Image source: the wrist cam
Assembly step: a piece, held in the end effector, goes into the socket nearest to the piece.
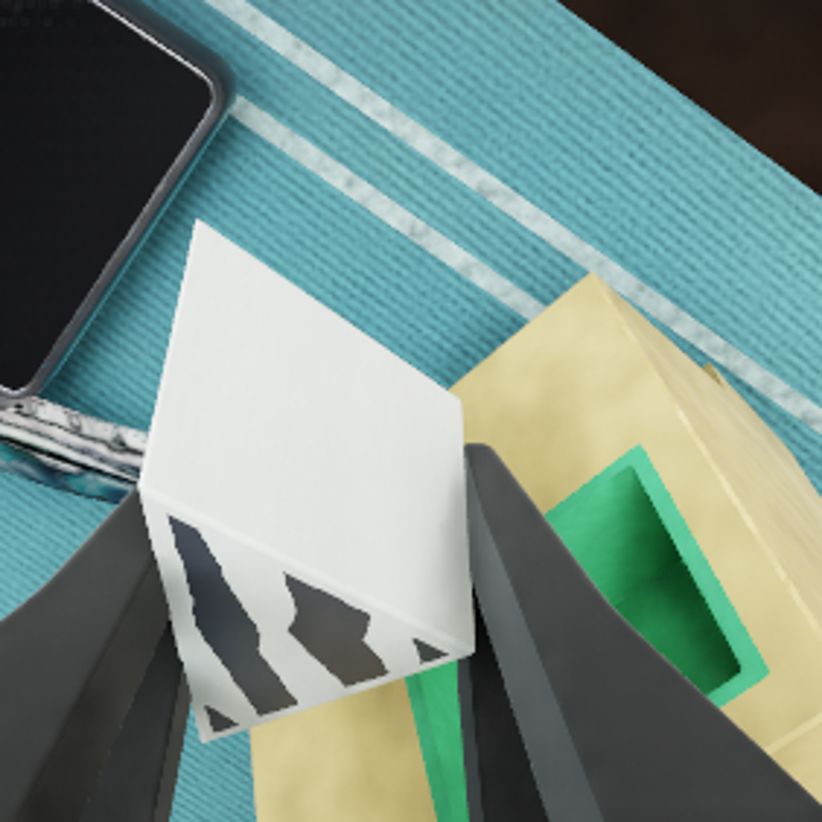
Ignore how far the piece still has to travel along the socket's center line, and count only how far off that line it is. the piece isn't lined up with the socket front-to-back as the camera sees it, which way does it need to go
forward, toward the camera

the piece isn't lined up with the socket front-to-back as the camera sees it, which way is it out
back, away from the camera

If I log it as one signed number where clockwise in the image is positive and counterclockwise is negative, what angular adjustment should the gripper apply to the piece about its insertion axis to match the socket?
-16°

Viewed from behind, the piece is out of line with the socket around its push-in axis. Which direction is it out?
Clockwise

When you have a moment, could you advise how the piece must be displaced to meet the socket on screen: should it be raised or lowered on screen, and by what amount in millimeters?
Raised, 3.7 mm
